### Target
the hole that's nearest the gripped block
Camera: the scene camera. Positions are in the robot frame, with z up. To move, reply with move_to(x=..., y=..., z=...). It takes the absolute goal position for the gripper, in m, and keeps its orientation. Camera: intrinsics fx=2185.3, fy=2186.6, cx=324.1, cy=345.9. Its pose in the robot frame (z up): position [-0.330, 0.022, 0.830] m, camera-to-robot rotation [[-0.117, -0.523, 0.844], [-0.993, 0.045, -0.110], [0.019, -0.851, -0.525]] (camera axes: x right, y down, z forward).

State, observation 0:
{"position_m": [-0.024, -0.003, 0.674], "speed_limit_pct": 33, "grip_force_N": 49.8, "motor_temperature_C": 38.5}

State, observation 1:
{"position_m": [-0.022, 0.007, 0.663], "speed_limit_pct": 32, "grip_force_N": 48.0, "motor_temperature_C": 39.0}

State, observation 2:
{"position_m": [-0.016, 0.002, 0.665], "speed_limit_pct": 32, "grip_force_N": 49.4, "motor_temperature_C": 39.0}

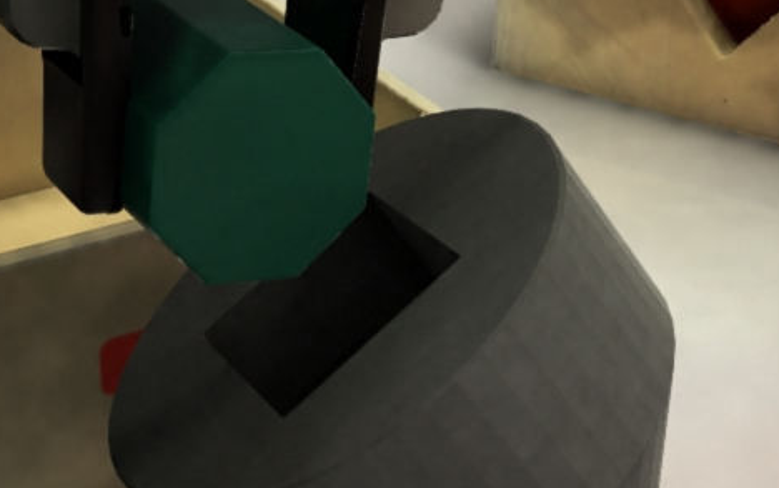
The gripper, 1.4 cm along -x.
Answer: move_to(x=-0.030, y=0.002, z=0.665)
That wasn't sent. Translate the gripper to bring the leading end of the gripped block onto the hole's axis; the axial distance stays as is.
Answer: move_to(x=-0.016, y=0.005, z=0.663)
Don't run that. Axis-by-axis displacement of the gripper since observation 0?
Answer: [0.008, 0.005, -0.009]
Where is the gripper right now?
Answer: [-0.016, 0.002, 0.665]
